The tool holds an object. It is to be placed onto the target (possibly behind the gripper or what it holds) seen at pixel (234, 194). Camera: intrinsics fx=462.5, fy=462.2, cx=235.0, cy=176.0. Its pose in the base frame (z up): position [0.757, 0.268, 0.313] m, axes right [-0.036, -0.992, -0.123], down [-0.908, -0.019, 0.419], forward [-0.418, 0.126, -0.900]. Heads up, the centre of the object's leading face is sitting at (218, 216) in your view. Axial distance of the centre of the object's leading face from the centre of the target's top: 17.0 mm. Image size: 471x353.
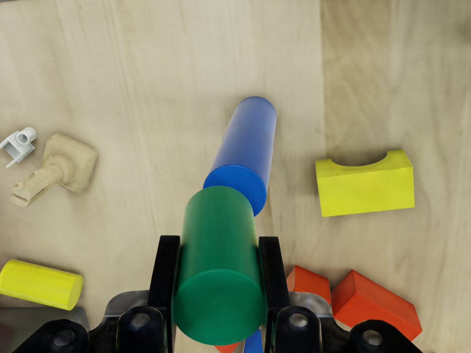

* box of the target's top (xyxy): [202, 165, 266, 222]
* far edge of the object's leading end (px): (210, 245)
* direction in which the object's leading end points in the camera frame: [-0.04, -0.40, 0.92]
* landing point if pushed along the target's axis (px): (224, 198)
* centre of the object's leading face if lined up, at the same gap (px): (229, 212)
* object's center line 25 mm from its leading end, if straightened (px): (208, 249)
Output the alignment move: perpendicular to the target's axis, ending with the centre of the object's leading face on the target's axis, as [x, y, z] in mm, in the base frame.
[1.9, -4.5, 0.0]
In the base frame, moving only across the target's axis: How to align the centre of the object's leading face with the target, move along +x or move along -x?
+x
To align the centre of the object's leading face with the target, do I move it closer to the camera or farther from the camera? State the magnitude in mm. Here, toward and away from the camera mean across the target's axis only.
3.1 mm closer
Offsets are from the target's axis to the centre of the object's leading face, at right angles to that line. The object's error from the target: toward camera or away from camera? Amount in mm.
Away from camera, 3.1 mm.
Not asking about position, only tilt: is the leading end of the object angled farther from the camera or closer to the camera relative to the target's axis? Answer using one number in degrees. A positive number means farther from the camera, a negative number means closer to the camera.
3.6
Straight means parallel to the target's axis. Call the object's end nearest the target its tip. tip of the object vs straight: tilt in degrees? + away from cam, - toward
+3.6°
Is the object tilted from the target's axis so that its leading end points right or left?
left
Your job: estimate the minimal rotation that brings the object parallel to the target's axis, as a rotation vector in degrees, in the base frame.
[-9, -1, 0]
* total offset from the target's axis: 4.9 mm
